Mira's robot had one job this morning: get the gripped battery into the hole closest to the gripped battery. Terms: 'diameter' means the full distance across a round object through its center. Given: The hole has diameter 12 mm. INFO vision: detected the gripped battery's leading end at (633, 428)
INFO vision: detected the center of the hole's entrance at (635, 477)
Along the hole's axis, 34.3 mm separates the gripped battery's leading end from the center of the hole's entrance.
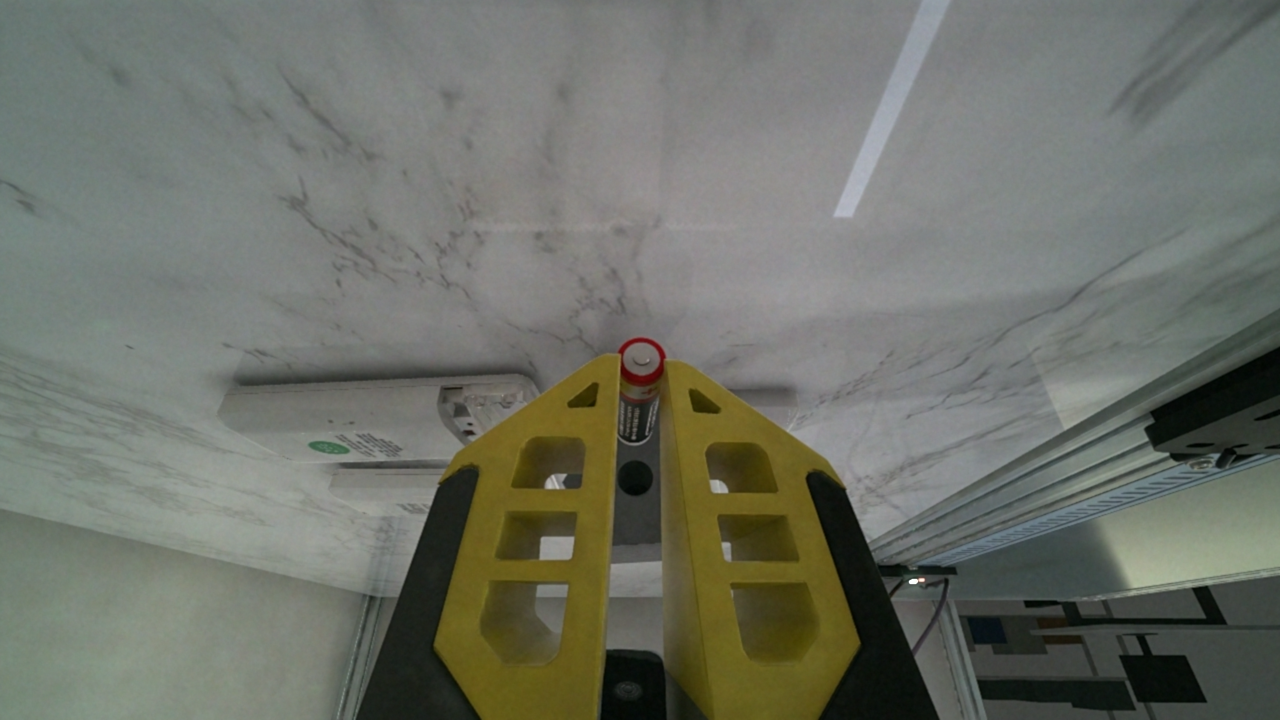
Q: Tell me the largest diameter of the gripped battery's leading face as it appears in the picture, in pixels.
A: 37

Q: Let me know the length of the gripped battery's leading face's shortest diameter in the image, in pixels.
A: 35

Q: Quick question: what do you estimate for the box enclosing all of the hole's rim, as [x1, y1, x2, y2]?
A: [616, 460, 653, 495]

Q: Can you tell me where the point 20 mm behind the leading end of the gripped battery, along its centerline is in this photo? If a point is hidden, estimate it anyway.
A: (636, 401)

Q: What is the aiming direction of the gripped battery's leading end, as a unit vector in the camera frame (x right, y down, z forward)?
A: [-0.05, 0.44, 0.90]

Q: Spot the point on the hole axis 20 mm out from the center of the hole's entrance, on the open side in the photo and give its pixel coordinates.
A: (633, 456)

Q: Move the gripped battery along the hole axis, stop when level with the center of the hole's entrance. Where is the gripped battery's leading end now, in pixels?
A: (636, 469)

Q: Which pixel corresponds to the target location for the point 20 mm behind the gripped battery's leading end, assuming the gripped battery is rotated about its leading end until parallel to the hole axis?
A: (631, 395)

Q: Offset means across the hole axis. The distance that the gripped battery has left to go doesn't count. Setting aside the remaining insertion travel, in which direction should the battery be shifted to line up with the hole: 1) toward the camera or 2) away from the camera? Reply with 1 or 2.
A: 1

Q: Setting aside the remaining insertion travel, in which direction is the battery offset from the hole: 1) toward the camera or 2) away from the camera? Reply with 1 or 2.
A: 2

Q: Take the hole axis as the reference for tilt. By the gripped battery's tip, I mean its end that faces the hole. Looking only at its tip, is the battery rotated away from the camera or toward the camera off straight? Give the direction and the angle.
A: Away from the camera, 5°

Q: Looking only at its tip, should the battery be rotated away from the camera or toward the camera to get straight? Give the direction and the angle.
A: Toward the camera, 5°

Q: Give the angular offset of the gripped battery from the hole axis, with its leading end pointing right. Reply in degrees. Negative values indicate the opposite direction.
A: -3

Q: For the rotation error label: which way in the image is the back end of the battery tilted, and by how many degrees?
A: Right, 3°
